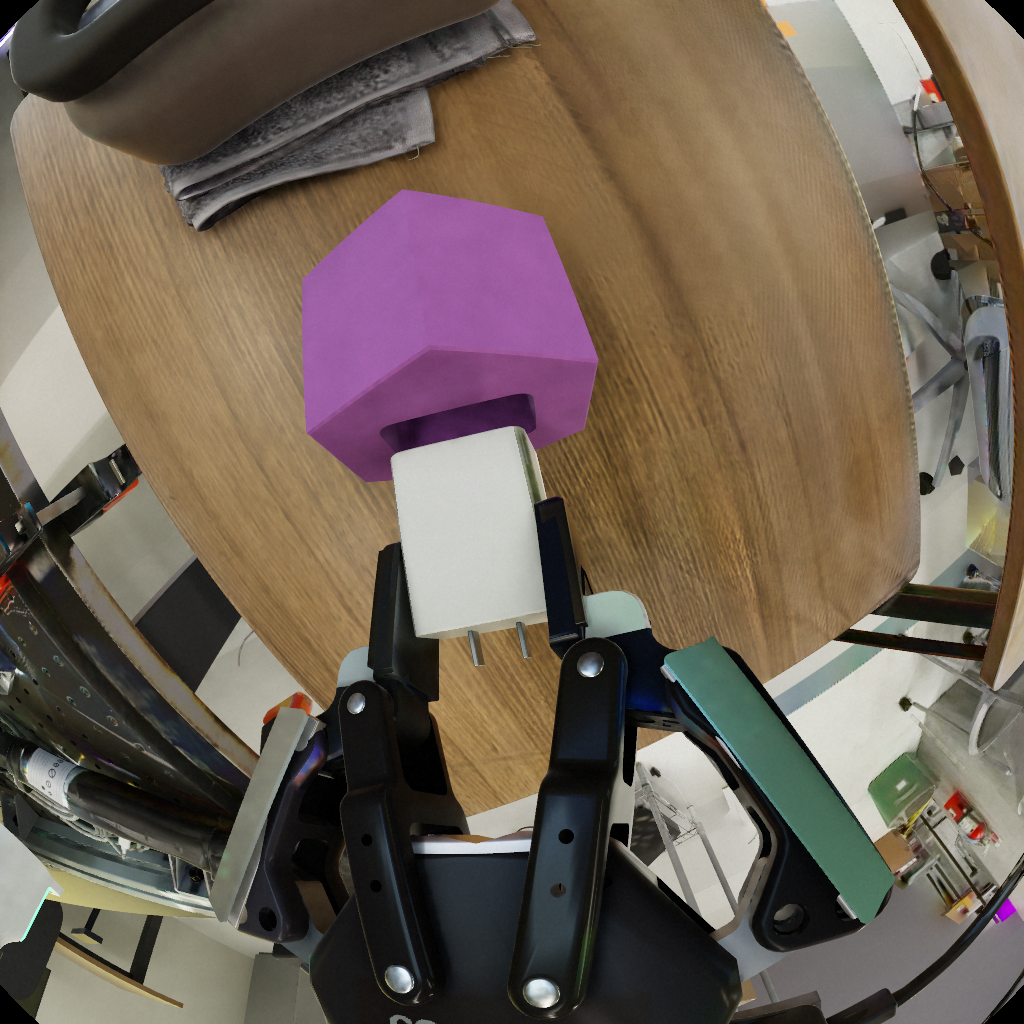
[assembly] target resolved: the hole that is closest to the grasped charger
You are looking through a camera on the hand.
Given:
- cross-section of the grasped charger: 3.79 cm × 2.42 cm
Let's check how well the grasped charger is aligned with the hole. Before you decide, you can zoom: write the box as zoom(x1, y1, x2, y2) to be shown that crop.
zoom(230, 370, 700, 840)
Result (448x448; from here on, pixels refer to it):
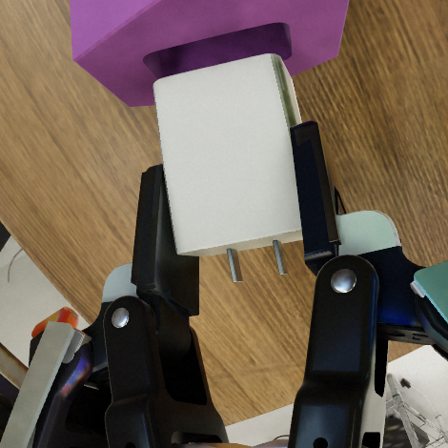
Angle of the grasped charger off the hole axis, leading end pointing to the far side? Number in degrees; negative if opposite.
6
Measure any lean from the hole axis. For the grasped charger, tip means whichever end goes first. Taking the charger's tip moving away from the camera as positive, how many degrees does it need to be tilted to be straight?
-6°
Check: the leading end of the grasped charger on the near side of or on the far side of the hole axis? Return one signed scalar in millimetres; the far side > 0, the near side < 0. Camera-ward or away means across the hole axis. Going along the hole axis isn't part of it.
0
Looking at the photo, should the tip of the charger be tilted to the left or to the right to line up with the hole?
To the left.
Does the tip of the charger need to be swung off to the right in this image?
No.
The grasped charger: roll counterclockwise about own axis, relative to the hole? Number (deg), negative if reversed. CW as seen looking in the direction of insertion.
6
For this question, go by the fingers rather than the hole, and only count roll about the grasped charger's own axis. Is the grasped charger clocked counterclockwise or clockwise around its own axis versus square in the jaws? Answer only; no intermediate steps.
clockwise
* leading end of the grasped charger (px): (224, 80)
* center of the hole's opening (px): (221, 57)
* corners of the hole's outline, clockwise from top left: (138, 56), (290, 18), (292, 59), (166, 89)
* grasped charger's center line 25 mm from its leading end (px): (238, 161)
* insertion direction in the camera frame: [-0.22, -0.95, 0.23]
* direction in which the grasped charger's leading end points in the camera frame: [-0.18, -0.92, 0.33]
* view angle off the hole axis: 66°
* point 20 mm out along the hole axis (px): (235, 119)
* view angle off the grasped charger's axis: 63°
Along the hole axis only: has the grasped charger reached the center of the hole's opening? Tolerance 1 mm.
no
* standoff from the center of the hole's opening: 8 mm
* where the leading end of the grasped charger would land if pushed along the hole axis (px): (219, 57)
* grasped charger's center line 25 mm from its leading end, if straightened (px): (242, 163)
